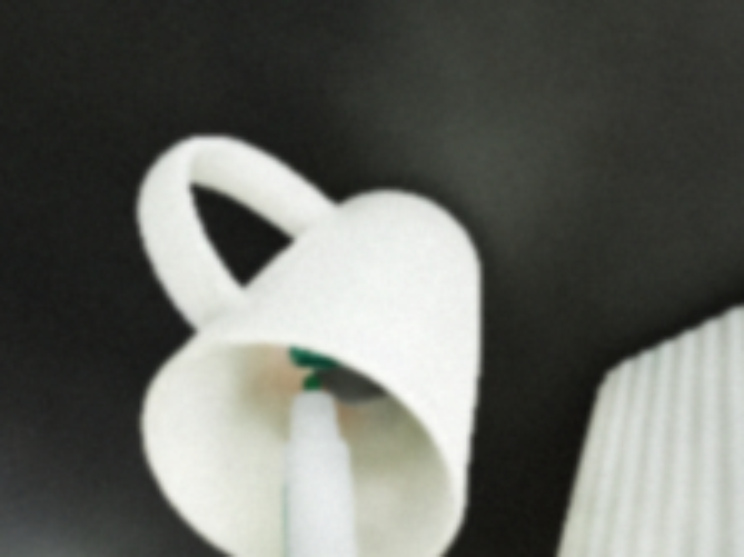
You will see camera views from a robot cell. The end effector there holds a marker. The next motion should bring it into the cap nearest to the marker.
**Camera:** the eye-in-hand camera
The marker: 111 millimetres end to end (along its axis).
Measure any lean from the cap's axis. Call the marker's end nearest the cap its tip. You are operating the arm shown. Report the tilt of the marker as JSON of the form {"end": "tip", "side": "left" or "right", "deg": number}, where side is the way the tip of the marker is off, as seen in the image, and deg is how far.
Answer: {"end": "tip", "side": "left", "deg": 4}
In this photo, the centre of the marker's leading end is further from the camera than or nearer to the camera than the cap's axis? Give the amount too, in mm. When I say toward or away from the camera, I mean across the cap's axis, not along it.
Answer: Can't tell exactly from this view: somewhere between 16.0 mm nearer and 1.0 mm nearer. A closer look or another angle would help.
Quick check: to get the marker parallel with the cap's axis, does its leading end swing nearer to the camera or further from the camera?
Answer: nearer
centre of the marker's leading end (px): (311, 376)
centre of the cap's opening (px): (318, 362)
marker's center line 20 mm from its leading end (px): (314, 443)
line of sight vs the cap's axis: 76 deg
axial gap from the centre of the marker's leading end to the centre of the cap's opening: 5.0 mm
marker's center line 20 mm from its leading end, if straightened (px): (308, 449)
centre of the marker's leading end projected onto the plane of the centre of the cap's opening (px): (312, 357)
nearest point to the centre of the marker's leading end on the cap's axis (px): (318, 379)
